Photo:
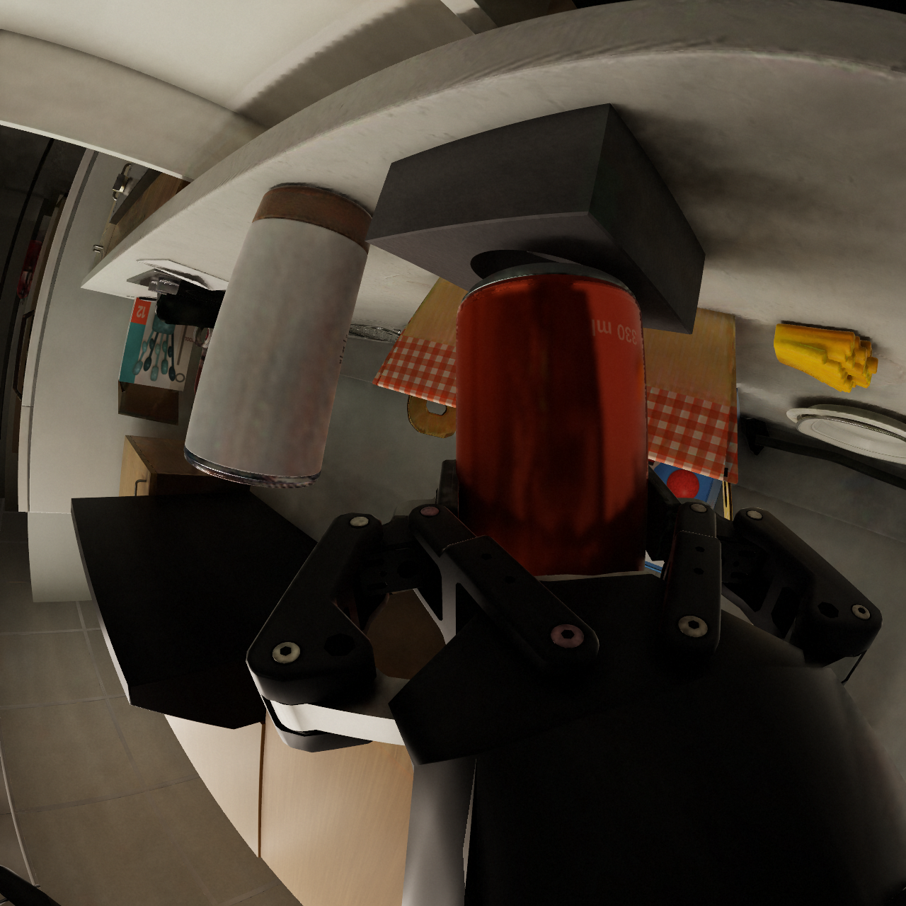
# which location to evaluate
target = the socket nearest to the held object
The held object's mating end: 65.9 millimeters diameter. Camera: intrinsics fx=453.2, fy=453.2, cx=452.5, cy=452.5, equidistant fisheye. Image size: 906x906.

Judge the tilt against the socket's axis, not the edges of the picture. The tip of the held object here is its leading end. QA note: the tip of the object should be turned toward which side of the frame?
Right

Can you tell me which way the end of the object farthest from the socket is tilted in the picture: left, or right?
Right

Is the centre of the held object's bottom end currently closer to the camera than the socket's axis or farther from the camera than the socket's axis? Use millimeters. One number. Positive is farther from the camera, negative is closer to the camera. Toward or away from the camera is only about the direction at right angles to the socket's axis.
-21.3

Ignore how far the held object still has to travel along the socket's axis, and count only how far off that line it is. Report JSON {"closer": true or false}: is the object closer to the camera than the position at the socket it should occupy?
{"closer": true}

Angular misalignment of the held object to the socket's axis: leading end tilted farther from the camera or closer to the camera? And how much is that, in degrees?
5° farther

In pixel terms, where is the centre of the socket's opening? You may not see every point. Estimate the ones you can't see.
(550,284)

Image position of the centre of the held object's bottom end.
(547,291)

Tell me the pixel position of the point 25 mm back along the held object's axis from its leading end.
(550,357)

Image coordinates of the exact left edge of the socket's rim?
(470,266)

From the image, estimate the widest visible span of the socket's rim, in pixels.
166

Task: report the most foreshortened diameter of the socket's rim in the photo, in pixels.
49

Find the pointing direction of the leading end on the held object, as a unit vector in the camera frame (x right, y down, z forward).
[0.00, -1.00, 0.02]

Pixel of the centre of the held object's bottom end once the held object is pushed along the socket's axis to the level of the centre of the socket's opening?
(553,268)

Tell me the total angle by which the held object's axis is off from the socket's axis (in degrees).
17
